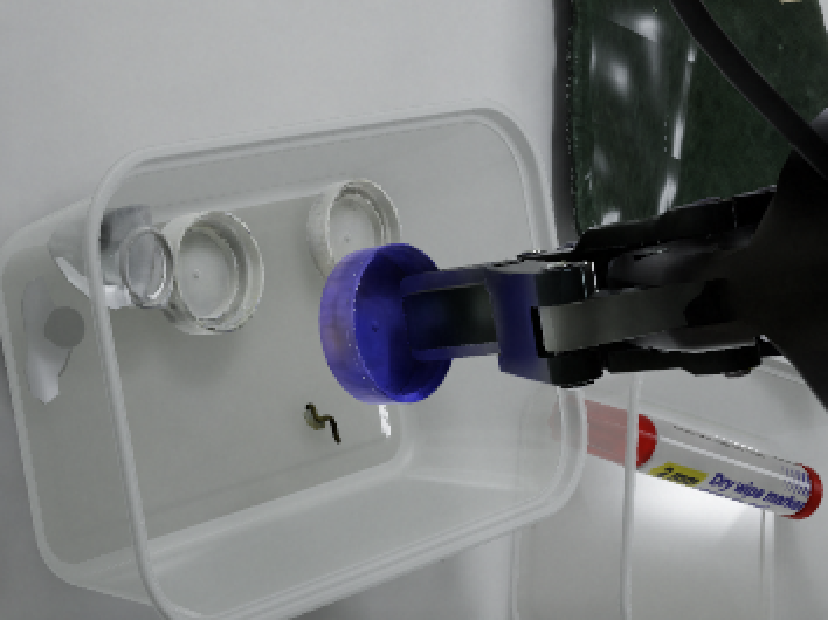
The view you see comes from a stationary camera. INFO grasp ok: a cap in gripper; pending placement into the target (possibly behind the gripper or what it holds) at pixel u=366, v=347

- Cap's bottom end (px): (371,326)
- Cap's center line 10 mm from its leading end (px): (401,323)
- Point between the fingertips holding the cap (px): (421,315)
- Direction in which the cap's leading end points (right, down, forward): [-0.80, 0.12, 0.59]

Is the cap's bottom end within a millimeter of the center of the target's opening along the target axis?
No
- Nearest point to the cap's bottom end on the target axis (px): (377,346)
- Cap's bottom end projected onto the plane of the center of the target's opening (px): (361,327)

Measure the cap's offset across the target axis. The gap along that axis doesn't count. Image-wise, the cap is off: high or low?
High

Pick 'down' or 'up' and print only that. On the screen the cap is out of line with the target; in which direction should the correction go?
down

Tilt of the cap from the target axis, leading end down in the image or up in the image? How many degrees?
0.0°

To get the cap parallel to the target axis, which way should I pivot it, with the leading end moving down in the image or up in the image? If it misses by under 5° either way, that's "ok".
ok
